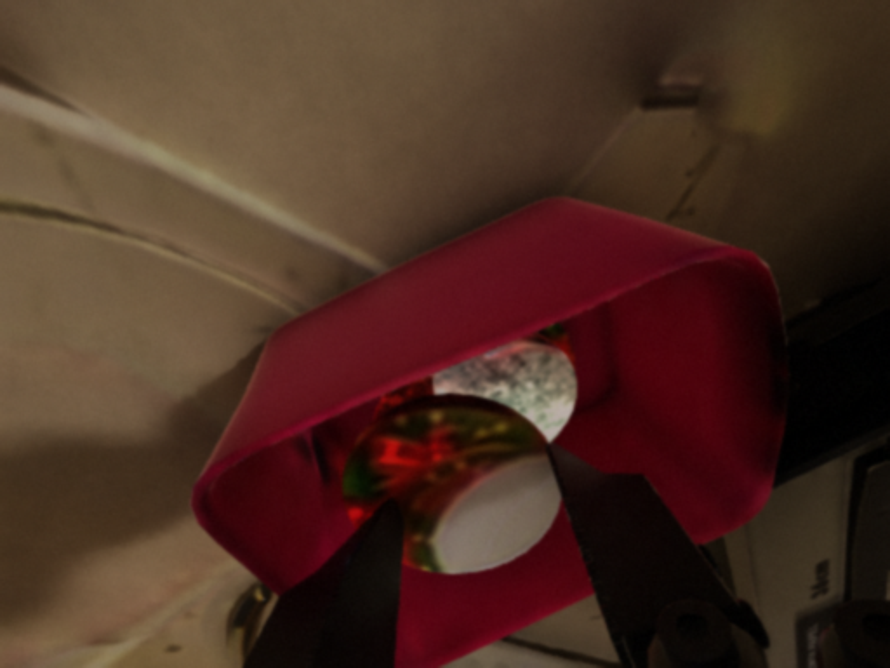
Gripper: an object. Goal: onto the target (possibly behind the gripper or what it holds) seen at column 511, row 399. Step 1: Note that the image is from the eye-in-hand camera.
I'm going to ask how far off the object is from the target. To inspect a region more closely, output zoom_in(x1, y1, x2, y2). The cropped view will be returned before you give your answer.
zoom_in(100, 178, 590, 668)
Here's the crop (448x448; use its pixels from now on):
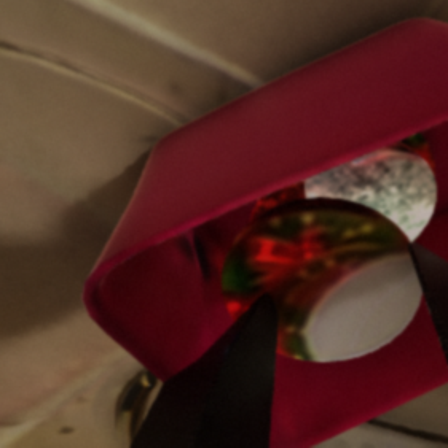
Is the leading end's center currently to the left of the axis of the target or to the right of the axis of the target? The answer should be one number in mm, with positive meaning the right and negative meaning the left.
-23.8
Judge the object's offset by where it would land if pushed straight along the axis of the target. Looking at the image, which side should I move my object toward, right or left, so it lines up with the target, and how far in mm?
Right, 23.8 mm
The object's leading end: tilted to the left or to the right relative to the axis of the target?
Right
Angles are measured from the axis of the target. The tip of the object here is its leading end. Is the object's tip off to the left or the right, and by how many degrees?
The right, 9°
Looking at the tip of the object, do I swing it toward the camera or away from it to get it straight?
Toward
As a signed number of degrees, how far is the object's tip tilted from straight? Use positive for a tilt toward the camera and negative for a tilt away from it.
-10°
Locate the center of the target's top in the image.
(376, 202)
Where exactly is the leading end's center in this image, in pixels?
(321, 282)
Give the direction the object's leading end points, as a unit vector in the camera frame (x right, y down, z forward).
[0.02, -0.39, 0.92]
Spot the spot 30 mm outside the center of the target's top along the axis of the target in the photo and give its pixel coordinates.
(411, 269)
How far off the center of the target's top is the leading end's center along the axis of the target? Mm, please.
28.1 mm
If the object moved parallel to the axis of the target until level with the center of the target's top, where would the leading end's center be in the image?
(304, 216)
